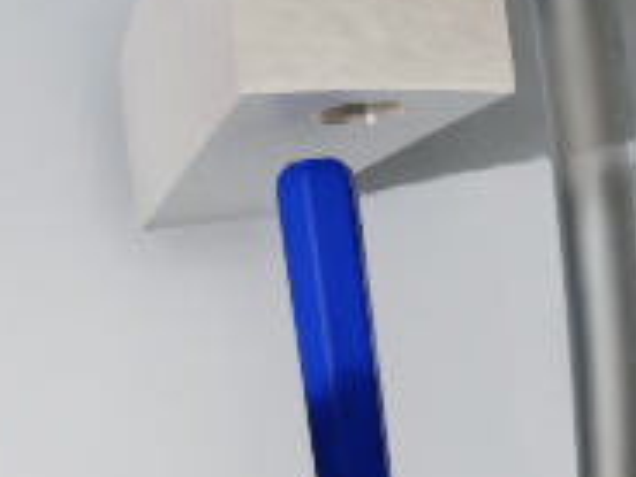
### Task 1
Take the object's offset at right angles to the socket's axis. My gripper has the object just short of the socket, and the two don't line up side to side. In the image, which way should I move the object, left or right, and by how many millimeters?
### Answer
Right, 4 mm
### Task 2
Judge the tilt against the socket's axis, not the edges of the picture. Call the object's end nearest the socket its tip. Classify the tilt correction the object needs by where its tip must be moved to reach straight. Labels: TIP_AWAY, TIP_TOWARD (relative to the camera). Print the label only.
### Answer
TIP_AWAY
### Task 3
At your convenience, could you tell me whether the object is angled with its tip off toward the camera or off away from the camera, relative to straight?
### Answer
Toward
